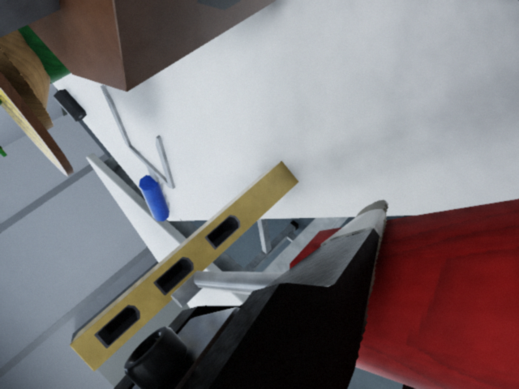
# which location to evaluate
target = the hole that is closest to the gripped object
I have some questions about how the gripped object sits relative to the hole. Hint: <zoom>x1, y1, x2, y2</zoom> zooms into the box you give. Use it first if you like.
<zoom>130, 240, 250, 360</zoom>
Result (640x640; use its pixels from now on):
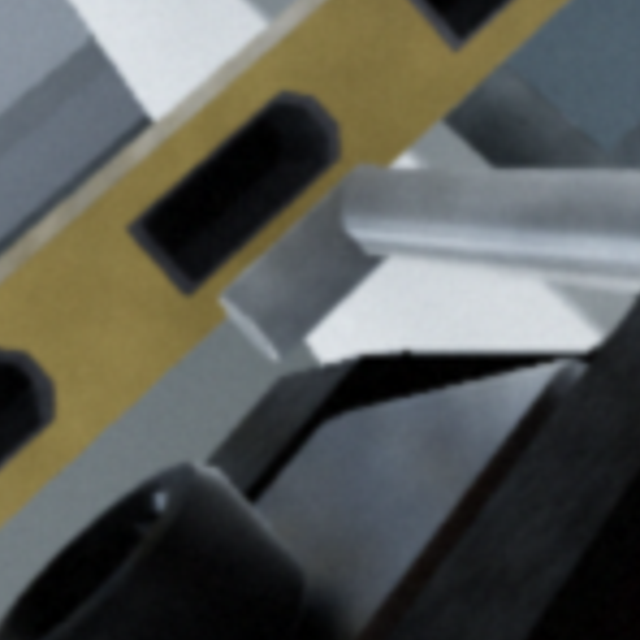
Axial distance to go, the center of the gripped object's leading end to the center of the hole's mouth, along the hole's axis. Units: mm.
Hard to tell when looking along the axis: about 9 to 29 mm. A look from the side would help.
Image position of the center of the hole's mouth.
(243, 185)
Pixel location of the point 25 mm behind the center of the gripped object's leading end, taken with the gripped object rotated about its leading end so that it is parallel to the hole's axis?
(373, 269)
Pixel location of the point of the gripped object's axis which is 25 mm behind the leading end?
(404, 267)
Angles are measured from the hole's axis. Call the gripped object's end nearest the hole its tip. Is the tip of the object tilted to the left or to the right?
The tip is tilted to the left.
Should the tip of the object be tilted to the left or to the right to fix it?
The tip should be tilted to the right.
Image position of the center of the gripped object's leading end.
(316, 252)
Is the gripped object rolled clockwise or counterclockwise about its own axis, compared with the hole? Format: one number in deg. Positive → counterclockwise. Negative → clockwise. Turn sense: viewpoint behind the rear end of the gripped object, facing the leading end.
-0.1
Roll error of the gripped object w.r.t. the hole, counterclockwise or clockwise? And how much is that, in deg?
0.1 deg clockwise
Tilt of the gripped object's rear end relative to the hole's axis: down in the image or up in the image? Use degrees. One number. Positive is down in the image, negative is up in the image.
-0.2
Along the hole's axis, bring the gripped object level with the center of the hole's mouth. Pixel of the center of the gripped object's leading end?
(280, 242)
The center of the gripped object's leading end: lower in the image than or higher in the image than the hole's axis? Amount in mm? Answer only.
5.2 mm lower
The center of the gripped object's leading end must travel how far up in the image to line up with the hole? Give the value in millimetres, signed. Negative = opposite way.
5.2
